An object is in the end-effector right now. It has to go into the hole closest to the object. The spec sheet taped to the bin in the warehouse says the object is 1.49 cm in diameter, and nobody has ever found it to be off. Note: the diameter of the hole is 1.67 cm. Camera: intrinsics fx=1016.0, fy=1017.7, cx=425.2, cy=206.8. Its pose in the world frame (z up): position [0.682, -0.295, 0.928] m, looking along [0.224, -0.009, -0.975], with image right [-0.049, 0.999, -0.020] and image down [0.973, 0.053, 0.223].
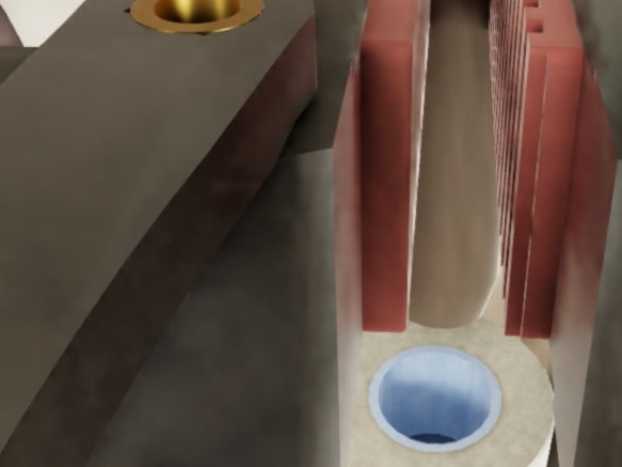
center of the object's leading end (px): [440, 311]
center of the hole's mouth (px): [435, 396]
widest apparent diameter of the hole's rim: 115 px
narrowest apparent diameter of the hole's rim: 91 px
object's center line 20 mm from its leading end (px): [448, 178]
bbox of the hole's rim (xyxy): [377, 352, 492, 444]
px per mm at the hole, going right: 6.8
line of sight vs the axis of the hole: 38 degrees
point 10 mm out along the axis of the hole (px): [438, 351]
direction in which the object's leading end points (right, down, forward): [-0.04, 0.90, 0.44]

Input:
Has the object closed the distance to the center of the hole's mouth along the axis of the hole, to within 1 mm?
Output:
no
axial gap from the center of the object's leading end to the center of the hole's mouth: 16.2 mm
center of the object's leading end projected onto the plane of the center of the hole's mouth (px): [435, 385]
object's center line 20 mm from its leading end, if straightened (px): [447, 201]

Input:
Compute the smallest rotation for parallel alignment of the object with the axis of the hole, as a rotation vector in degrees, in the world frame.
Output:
[0, 15, 0]

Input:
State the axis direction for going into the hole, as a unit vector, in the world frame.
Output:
[0.88, 0.00, -0.48]

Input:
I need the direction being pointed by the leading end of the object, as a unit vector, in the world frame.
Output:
[0.97, 0.00, -0.23]

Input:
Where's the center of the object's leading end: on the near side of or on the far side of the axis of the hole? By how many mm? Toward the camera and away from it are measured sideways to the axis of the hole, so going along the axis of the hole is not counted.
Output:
2.0 mm to the far side

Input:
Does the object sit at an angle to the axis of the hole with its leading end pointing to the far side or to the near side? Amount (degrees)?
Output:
15 degrees to the near side

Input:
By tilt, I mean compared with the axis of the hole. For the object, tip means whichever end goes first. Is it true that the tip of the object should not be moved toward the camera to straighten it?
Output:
Yes

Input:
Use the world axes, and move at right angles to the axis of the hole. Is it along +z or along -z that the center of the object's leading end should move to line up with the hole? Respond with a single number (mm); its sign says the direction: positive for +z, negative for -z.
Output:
1.7

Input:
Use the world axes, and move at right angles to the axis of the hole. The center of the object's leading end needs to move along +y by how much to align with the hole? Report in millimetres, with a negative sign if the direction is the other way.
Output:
0.0
